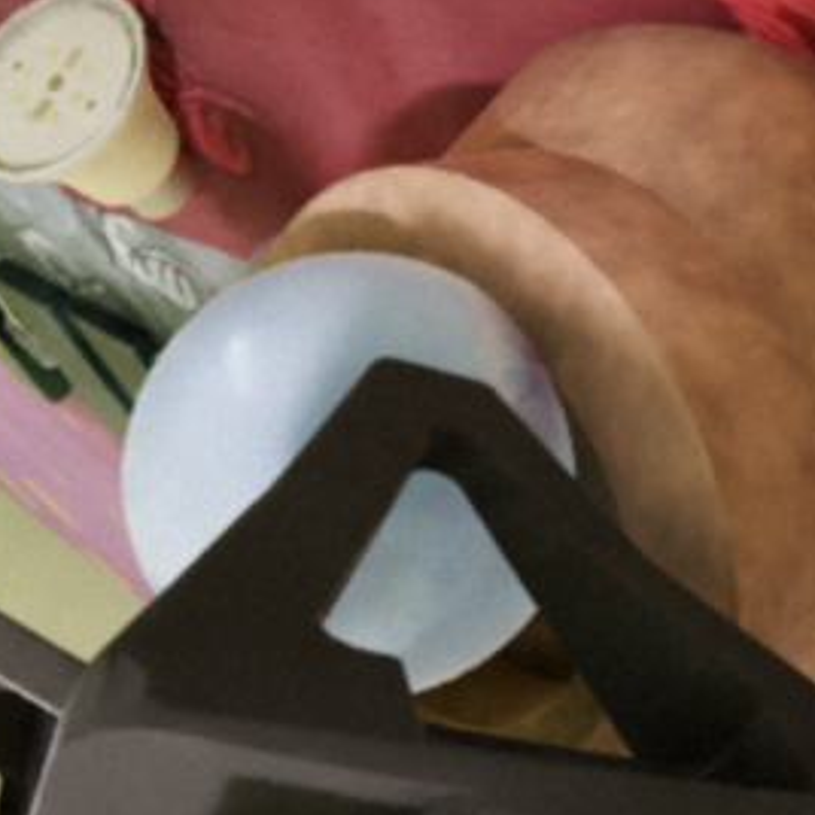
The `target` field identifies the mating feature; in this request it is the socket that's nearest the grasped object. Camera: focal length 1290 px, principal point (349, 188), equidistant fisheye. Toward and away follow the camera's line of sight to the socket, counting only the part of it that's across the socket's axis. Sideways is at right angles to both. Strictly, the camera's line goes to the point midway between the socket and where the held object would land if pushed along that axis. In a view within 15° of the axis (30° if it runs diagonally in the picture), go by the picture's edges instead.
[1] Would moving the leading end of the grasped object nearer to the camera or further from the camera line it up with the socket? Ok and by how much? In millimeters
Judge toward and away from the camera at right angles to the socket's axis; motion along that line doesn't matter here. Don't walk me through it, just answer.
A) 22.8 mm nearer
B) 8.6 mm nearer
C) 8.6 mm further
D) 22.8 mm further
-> C
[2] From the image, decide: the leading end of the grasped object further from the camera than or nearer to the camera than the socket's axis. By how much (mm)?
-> Nearer, 8.6 mm
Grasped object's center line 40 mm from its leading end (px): (180, 528)
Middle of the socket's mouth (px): (432, 538)
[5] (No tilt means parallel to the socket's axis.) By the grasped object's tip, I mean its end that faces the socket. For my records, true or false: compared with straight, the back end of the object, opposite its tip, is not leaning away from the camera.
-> True
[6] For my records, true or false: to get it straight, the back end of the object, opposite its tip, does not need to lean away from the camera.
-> False
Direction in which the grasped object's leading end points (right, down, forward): [0.73, -0.08, 0.68]
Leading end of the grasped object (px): (415, 456)
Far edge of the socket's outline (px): (325, 570)
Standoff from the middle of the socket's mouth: 4.6 mm
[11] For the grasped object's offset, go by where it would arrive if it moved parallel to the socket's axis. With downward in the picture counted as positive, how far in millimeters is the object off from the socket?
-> -11.9 mm
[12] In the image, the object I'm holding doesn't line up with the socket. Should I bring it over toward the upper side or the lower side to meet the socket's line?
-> lower
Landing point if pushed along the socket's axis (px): (439, 448)
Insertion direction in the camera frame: [0.79, -0.12, 0.60]
